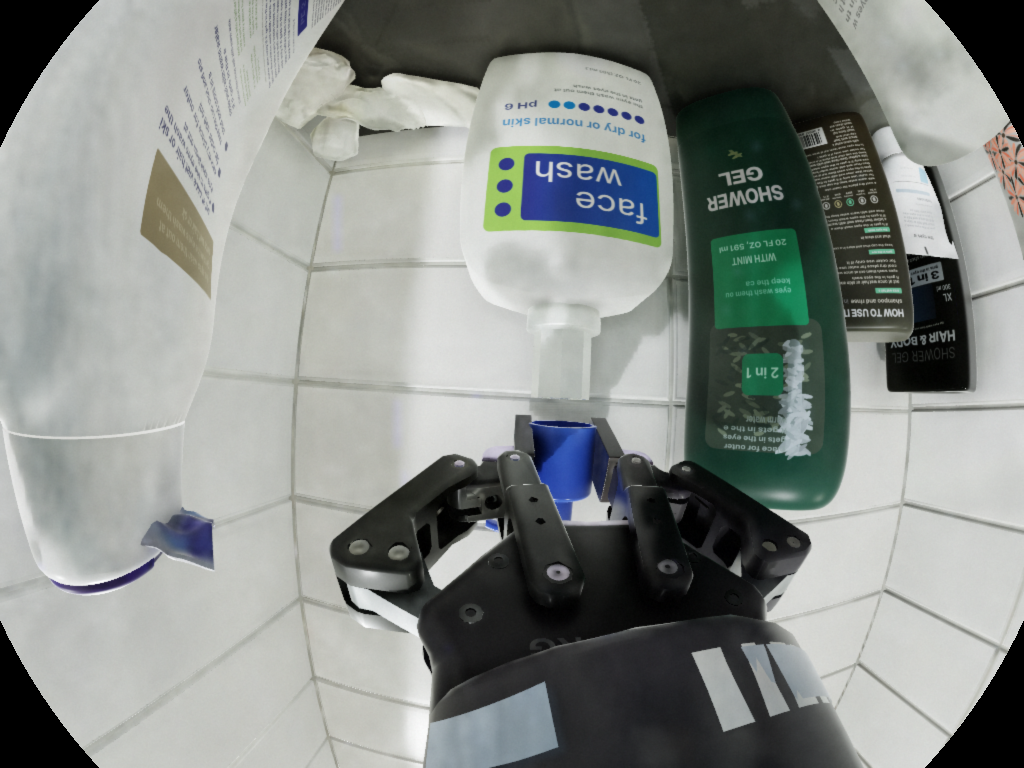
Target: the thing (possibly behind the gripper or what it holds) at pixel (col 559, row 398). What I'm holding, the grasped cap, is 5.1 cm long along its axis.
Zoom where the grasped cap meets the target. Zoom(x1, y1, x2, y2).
zoom(450, 350, 640, 540)
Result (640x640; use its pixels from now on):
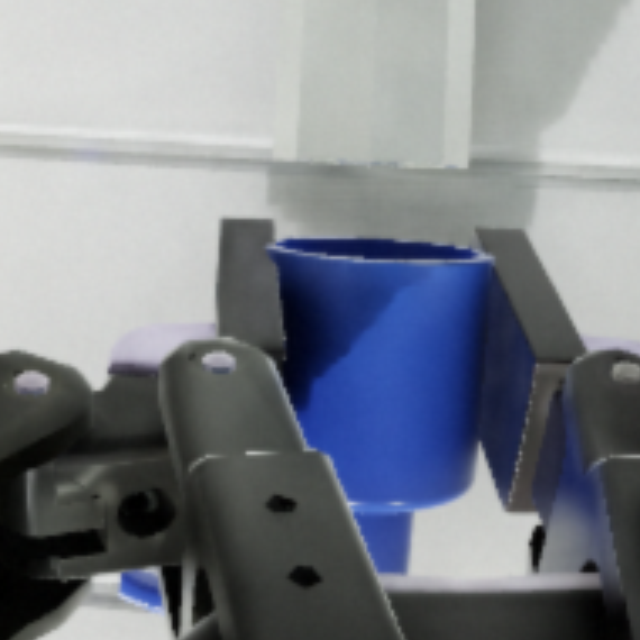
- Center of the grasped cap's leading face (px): (378, 248)
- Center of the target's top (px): (370, 163)
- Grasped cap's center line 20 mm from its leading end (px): (369, 400)
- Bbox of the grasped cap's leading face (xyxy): [262, 236, 494, 263]
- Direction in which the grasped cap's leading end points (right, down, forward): [0.05, -1.00, 0.00]
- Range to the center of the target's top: 16.8 cm
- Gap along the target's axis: 11 mm
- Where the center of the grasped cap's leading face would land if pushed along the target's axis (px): (383, 164)
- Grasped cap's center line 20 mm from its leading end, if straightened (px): (368, 402)
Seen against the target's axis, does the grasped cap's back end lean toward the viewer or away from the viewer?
Away
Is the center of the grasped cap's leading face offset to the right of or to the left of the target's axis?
Right
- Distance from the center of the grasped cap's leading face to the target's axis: 2 mm
